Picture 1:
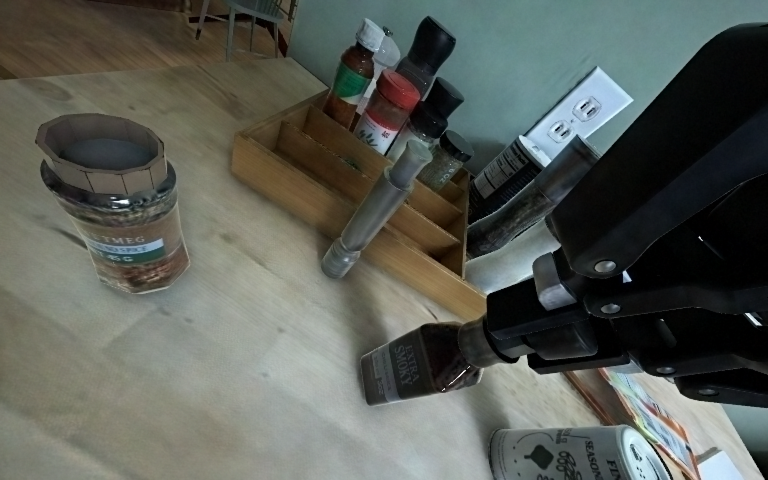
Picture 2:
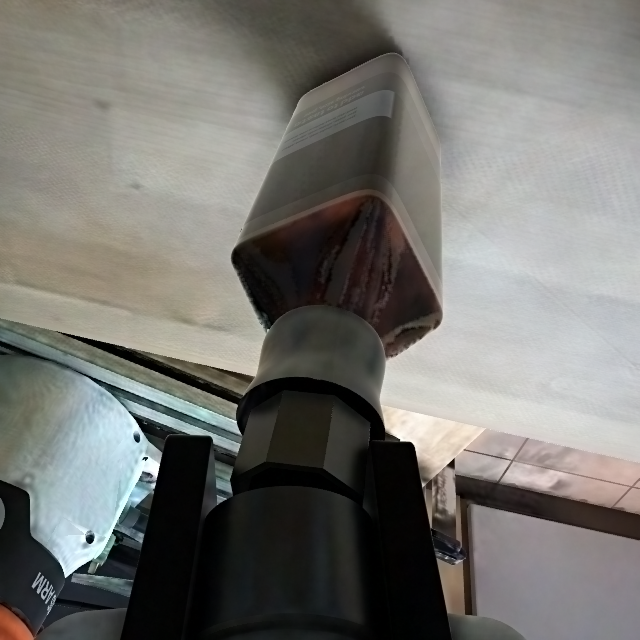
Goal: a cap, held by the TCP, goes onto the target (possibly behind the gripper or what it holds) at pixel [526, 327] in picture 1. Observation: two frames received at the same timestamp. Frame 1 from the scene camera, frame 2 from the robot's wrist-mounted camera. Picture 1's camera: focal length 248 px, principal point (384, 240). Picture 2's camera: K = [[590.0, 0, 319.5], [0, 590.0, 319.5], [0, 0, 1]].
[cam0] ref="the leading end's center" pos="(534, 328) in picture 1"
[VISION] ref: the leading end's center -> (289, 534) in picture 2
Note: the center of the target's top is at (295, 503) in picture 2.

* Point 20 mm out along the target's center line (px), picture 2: (269, 637)
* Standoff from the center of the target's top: 4.1 mm
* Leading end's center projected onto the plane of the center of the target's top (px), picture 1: (527, 330)
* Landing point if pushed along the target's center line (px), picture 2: (294, 510)
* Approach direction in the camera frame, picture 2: [0.15, -0.66, 0.74]
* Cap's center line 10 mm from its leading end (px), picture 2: (287, 599)
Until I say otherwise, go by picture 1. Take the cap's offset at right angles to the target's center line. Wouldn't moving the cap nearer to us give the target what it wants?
No
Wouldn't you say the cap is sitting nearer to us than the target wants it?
Yes
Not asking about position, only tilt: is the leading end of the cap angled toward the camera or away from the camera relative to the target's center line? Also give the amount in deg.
8° toward
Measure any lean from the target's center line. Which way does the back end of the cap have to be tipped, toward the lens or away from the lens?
Toward the lens
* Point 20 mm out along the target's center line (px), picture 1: (568, 312)
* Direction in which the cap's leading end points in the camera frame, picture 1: [-0.62, 0.45, 0.64]
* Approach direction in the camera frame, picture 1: [-0.49, 0.55, 0.68]
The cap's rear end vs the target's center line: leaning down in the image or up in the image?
Down
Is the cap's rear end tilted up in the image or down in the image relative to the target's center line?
Down
